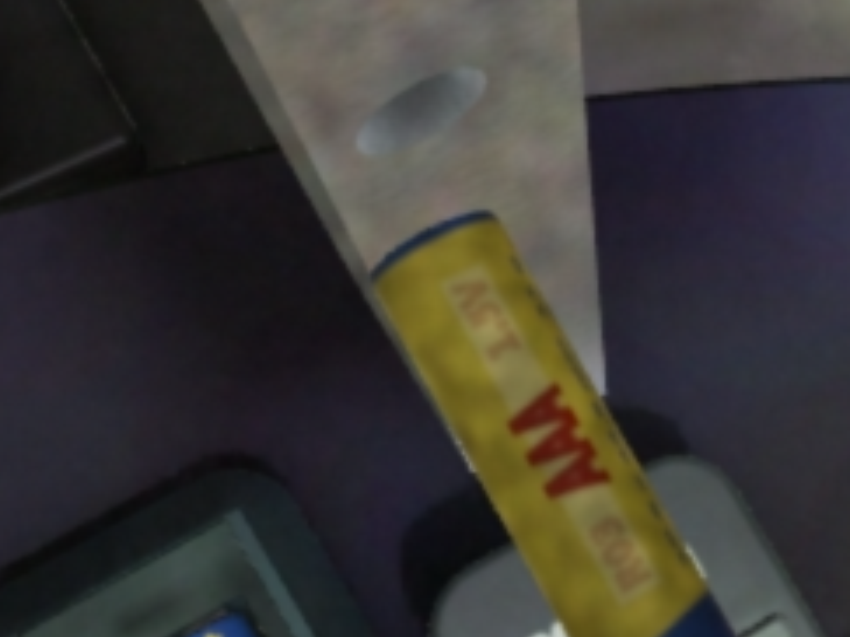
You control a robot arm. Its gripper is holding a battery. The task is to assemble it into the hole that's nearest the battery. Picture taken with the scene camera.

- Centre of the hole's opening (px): (422, 112)
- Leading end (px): (430, 242)
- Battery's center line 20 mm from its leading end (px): (562, 477)
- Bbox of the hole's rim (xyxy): [356, 68, 486, 155]
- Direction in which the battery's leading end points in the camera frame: [-0.51, -0.85, 0.11]
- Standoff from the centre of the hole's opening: 12.3 mm
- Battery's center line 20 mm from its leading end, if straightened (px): (570, 469)
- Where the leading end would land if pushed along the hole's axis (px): (347, 108)
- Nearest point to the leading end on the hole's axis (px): (501, 237)
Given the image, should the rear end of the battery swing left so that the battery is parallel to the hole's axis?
No
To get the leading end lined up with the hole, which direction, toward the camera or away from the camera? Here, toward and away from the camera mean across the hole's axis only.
Away
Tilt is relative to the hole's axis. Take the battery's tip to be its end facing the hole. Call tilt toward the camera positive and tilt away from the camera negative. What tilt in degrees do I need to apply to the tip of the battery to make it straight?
-4°
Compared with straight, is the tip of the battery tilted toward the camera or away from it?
The tip is tilted 4° toward the camera.
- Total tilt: 5 degrees
